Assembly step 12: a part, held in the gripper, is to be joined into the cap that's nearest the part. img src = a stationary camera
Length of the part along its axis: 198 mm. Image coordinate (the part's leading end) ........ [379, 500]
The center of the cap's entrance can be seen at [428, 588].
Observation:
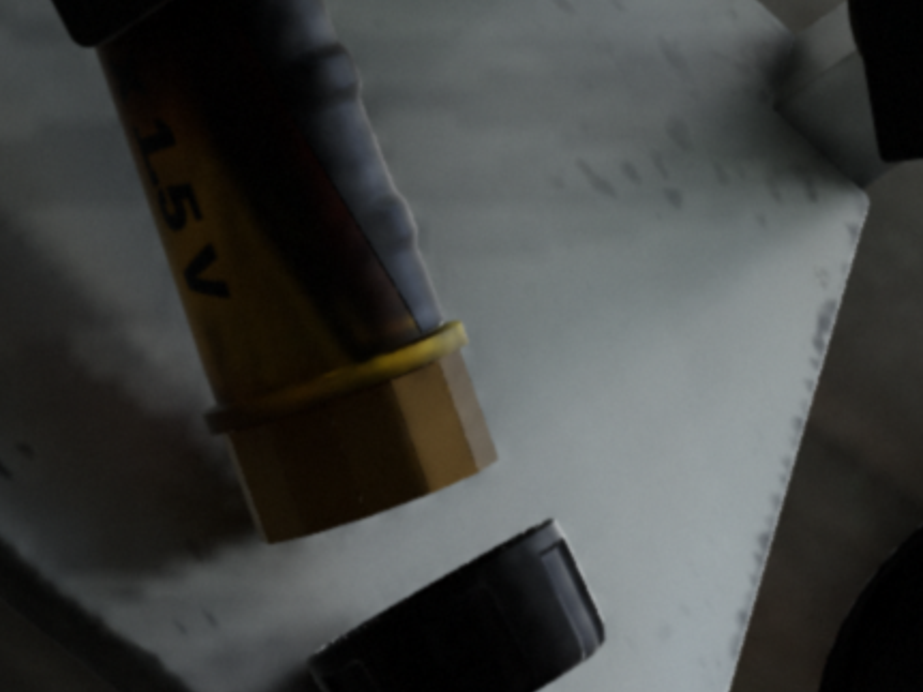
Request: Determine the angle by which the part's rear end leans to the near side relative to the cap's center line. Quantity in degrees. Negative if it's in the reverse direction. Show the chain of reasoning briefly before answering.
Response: If it were straight, the part would be seen about 90° from end-on
It's seen about 85° from end-on
Its rear end leans 90 - 85 = 5° to the near side, so its leading end points to the far side
=> 5
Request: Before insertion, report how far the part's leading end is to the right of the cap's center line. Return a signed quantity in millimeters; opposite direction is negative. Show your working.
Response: Leading end at [379, 500], cap at [428, 588]
Gap along the axis ≈ 18.2 mm
Pushed straight in, it lands at [429, 587]
Its miss has a component of 1.0 px right
Scale that way ≈ 5.5 px/mm
Offset = 1.0 / 5.5 = 0.2 mm
=> 0.2
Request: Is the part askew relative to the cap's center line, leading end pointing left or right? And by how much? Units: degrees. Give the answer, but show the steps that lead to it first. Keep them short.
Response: Leading end at [379, 500]
50 mm back along its center line: [285, 241]
If it were straight, that would be at [242, 262]
The difference has a component of 47.8 px right
At about 5.51 px/mm, that's 47.8 / 5.51 = 8.7 mm
Its rear end leans asin(8.7 / 50) = 10° that way, so its leading end points left
=> left, 10°
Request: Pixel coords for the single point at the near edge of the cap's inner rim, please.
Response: [430, 590]
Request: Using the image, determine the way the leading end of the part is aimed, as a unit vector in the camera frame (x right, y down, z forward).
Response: [0.33, 0.93, 0.12]
